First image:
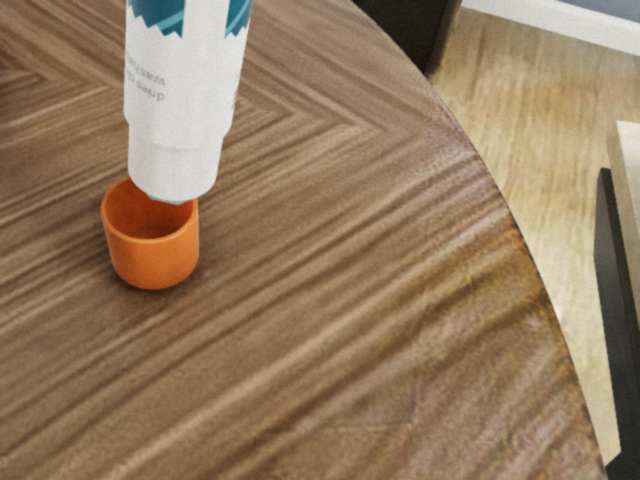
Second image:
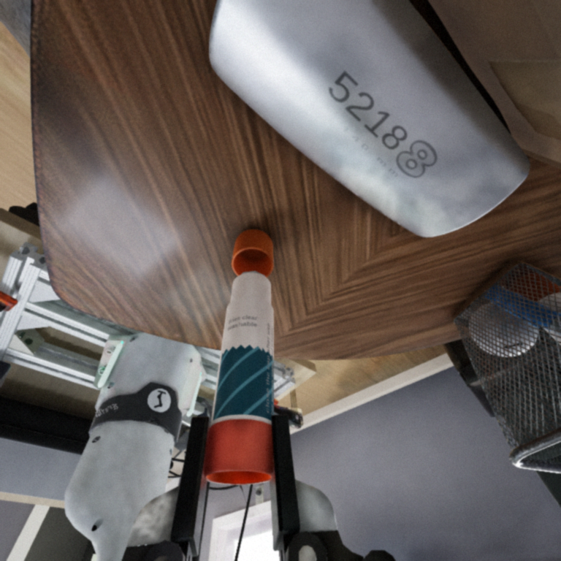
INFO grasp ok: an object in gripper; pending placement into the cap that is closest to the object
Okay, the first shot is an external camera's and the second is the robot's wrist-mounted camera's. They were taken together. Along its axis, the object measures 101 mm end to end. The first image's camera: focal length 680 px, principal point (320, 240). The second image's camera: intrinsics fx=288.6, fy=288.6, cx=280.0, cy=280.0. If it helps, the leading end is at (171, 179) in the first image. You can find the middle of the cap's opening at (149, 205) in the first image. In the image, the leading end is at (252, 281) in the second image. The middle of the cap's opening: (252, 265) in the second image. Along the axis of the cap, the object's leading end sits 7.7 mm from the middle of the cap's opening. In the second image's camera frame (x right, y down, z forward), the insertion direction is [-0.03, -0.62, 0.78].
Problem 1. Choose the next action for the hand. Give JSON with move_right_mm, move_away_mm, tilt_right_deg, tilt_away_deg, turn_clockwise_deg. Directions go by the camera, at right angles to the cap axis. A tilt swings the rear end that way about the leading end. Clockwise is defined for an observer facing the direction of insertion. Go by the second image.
{"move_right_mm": -0.5, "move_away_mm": -6.9, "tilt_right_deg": 0, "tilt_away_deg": -8, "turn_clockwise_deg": 0}

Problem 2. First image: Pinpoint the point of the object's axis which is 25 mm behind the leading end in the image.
(179, 107)

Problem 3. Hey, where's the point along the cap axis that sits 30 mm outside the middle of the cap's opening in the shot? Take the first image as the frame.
(139, 125)

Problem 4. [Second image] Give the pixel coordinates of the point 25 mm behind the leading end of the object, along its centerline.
(250, 314)

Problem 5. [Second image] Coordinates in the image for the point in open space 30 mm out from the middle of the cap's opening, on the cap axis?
(250, 297)

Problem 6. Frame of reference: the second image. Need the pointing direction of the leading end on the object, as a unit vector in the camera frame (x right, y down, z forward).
[-0.02, -0.72, 0.69]

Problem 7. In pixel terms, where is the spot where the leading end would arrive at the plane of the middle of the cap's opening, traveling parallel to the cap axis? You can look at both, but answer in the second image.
(252, 274)

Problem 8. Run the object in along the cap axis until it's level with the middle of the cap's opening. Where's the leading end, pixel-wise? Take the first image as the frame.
(173, 198)
